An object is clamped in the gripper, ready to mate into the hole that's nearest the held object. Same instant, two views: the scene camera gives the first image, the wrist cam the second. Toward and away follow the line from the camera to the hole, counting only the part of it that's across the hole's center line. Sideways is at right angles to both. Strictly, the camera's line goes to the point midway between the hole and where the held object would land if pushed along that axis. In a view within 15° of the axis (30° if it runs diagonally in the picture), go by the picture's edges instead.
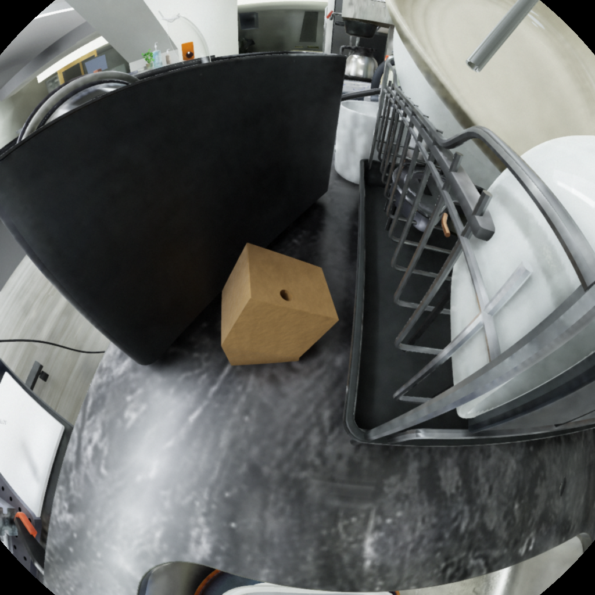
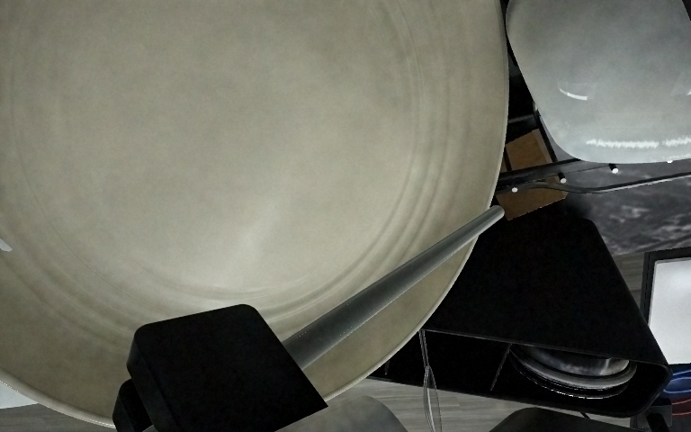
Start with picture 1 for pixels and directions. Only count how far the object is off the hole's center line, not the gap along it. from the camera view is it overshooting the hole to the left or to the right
to the right
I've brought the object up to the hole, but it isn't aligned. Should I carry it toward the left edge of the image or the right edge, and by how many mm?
The left edge, 2 mm
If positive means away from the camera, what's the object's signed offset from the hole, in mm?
+2 mm
